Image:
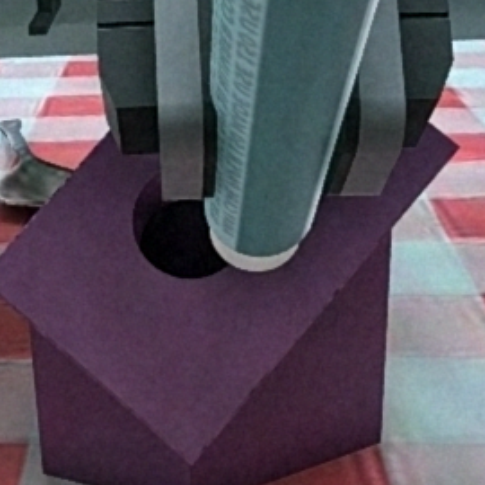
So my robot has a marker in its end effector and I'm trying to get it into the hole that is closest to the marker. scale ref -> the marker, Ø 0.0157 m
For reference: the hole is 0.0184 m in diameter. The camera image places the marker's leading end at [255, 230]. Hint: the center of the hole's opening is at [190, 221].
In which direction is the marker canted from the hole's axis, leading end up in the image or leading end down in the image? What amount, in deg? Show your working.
Leading end at [255, 230]
50 mm back along its center line: [282, 66]
If it were straight, that would be at [287, 168]
The difference has a component of 105.0 px up in the image
At about 9.02 px/mm, that's 105.0 / 9.02 = 11.6 mm
Its back end leans asin(11.6 / 50) = 13° that way, so its leading end points down in the image
=> down, 13 degrees

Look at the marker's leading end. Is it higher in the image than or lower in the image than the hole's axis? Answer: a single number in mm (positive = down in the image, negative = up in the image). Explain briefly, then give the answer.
Leading end at [255, 230], hole at [190, 221]
Gap along the axis ≈ 4.9 mm
Pushed straight in, it lands at [253, 234]
Its miss has a component of 14.0 px down in the image
Scale that way ≈ 6.26 px/mm
Offset = 14.0 / 6.26 = 2.2 mm
=> 2.2

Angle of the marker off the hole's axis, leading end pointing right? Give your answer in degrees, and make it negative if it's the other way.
0

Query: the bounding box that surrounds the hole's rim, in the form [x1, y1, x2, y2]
[132, 163, 248, 279]

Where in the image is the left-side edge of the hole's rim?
[132, 221]

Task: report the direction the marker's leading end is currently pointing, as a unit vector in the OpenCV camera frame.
[0.04, 0.35, 0.94]

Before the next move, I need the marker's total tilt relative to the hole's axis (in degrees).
13 degrees
